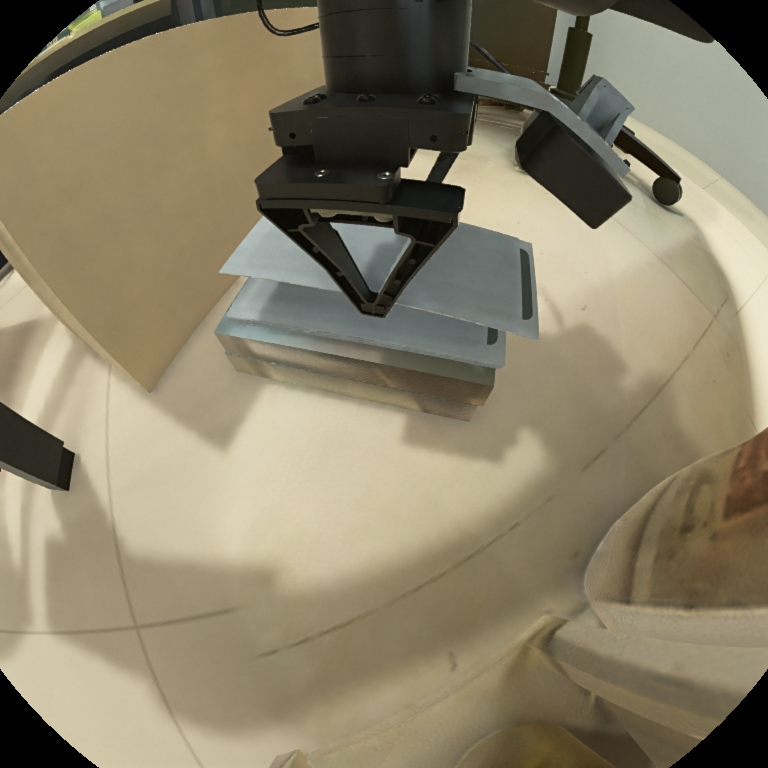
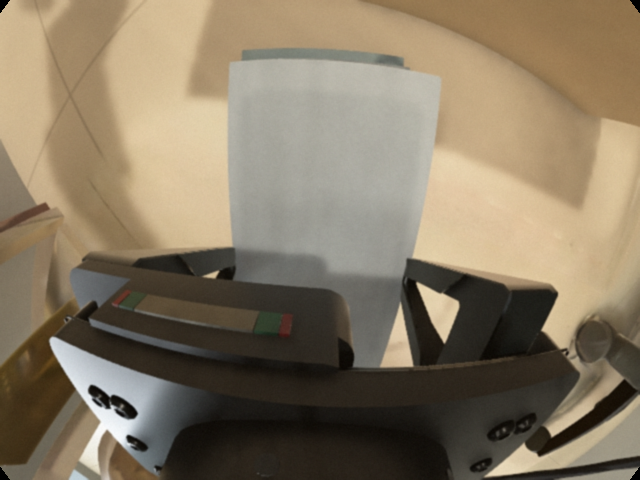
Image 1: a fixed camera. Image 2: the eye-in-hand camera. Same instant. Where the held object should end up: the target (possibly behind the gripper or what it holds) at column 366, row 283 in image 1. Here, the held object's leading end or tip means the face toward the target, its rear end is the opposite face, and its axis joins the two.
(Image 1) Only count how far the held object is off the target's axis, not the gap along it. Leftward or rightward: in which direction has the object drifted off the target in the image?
Rightward
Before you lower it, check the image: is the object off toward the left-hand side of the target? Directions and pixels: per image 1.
No
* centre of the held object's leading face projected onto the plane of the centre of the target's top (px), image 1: (387, 287)
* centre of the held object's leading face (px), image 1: (387, 247)
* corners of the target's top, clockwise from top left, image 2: (252, 58), (411, 66), (376, 336), (258, 330)
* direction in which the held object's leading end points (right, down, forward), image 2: [0.05, -0.43, 0.90]
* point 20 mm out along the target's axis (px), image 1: (364, 260)
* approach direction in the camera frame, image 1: [0.01, 0.49, 0.87]
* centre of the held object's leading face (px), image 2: (320, 265)
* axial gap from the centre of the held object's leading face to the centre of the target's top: 32.5 mm
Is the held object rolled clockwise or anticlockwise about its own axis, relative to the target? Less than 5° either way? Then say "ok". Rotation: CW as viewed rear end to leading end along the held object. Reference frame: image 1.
ok
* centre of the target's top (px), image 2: (324, 215)
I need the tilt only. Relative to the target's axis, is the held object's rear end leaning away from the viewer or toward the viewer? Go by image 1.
toward
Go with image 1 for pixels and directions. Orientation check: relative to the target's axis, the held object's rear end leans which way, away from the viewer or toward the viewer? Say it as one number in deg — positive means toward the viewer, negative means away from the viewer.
2
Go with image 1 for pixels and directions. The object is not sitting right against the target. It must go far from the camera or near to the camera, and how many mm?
Far from the camera, by 4.1 mm.
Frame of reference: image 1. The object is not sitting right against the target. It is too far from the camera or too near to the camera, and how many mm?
Too near to the camera, by 4.1 mm.
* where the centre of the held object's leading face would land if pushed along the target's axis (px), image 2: (322, 239)
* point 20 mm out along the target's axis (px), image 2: (323, 227)
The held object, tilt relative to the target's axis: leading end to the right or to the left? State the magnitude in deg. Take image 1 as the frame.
left, 3°
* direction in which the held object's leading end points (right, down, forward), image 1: [-0.05, 0.46, 0.89]
